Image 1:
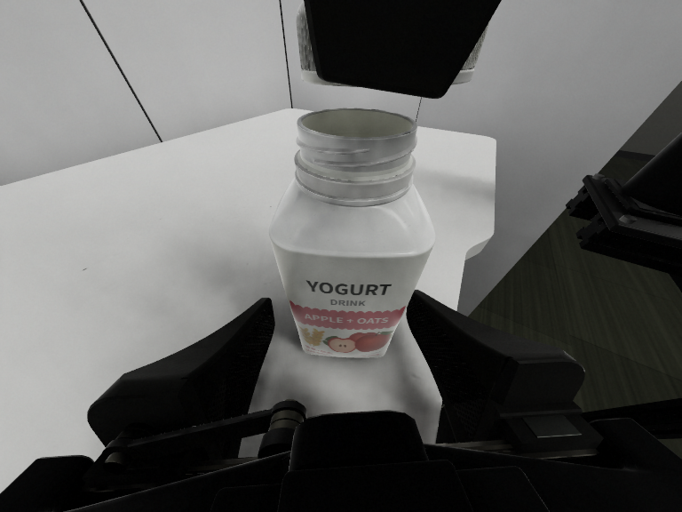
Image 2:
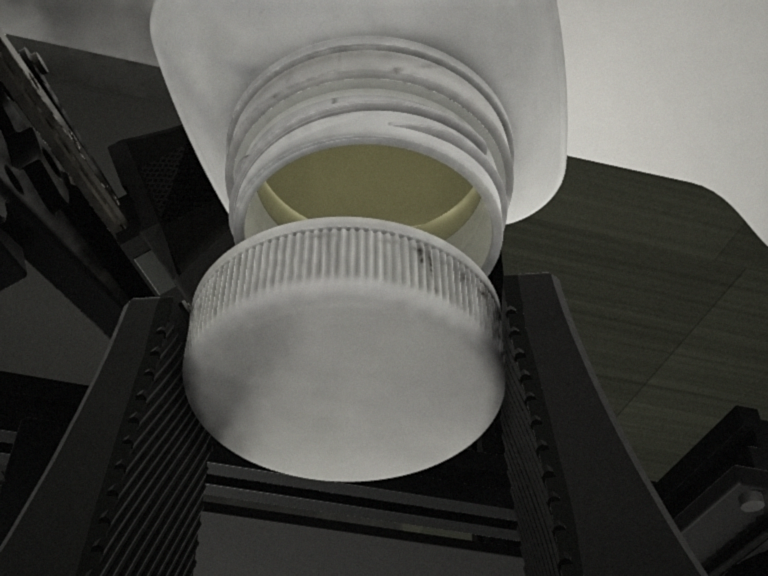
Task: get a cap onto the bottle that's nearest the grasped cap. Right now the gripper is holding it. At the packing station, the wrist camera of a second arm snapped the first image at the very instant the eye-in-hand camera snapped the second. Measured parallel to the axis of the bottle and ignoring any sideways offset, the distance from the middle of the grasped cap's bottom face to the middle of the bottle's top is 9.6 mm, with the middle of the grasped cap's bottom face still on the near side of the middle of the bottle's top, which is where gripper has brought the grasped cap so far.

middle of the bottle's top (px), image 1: (356, 120)
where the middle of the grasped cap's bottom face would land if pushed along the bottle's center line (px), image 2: (349, 274)
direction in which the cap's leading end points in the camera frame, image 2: [-0.01, -0.73, 0.68]
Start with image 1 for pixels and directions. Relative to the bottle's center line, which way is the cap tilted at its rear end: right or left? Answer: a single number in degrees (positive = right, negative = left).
-1
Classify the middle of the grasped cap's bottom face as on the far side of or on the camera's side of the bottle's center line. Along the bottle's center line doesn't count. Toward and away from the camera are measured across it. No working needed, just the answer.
camera's side
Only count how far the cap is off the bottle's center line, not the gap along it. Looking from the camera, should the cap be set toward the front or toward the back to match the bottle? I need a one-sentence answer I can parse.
It should be set toward the back.
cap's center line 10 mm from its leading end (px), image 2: (345, 391)
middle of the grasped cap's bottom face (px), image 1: (382, 78)
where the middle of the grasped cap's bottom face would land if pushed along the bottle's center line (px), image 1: (377, 123)
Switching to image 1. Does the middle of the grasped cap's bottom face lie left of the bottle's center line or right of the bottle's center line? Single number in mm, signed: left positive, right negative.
-6
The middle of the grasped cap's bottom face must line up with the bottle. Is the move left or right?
left
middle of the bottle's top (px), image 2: (368, 241)
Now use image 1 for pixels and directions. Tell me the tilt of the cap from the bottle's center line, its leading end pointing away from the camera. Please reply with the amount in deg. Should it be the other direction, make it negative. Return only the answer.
-1
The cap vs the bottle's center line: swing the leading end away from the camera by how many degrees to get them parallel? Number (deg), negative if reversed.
1
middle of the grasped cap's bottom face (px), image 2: (347, 329)
